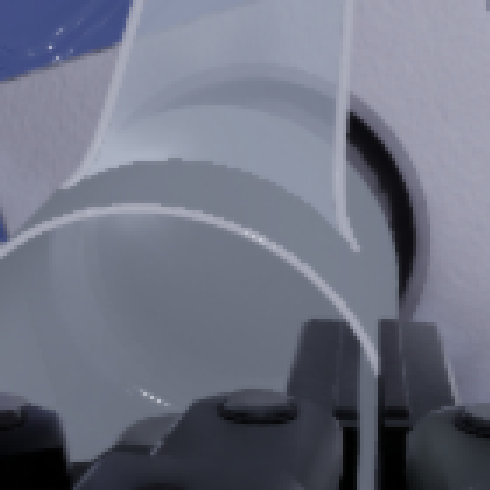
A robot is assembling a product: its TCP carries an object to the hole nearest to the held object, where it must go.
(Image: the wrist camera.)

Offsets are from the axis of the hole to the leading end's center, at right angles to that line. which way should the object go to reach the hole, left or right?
right

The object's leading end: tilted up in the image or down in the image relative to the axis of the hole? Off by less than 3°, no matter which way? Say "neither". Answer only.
up

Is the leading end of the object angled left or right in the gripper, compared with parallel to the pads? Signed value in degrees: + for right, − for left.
2

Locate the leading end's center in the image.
(222, 269)

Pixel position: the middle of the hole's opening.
(252, 238)

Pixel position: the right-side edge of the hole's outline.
(415, 242)

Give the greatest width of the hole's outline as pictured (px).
322 px

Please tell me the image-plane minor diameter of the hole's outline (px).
315 px

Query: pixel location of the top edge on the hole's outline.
(253, 77)

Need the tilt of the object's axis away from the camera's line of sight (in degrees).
22°

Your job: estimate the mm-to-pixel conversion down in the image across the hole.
6.8

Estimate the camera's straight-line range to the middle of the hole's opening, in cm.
20.1 cm

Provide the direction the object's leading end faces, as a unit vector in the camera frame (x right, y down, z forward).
[0.19, -0.27, 0.94]

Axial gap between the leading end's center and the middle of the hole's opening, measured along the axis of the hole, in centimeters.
Hard to tell when looking along the axis: about 1.40 to 3.50 cm. A side view would help.

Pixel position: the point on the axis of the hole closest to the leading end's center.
(230, 257)

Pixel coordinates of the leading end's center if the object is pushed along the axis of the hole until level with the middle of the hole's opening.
(244, 249)
